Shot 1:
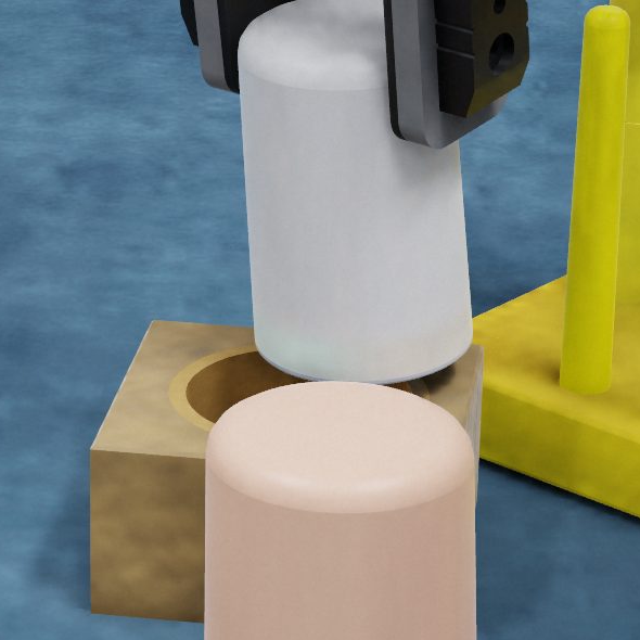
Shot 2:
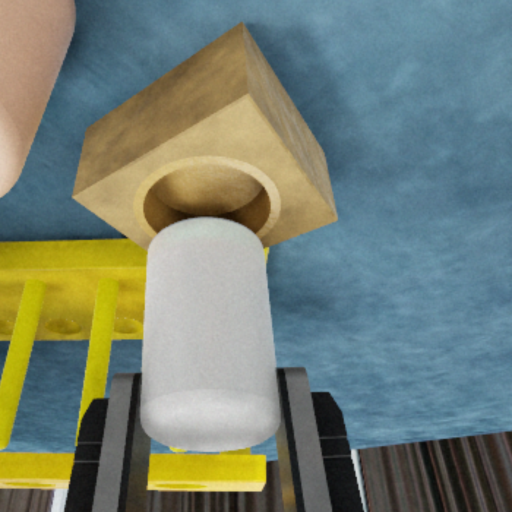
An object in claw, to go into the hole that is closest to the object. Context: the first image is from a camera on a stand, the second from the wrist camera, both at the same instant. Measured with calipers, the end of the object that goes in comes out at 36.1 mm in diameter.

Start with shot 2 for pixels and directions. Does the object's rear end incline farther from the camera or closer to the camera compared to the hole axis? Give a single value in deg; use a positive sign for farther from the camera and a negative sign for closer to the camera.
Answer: -4
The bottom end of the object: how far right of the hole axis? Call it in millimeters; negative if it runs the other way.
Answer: 0
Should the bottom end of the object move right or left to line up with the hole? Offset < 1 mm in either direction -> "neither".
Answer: neither
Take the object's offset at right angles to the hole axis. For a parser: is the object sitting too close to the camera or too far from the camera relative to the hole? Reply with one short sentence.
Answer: It is too far from the camera.
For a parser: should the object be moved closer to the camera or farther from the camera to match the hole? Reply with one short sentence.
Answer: It should be moved closer to the camera.
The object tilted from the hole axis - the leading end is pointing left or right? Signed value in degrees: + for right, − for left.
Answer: 0
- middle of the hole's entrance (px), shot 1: (299, 393)
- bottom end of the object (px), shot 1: (363, 337)
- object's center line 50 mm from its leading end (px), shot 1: (355, 53)
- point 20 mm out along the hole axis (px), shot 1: (301, 278)
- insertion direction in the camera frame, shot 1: [-0.02, 0.91, 0.41]
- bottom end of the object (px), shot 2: (205, 256)
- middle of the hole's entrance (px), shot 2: (206, 211)
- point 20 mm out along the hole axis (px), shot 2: (207, 269)
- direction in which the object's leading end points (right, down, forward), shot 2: [0.01, -0.80, 0.60]
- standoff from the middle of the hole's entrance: 5 mm
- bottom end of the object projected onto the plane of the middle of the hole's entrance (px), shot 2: (205, 242)
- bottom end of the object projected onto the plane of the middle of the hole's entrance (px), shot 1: (362, 367)
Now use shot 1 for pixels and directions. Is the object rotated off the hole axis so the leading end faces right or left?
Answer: right
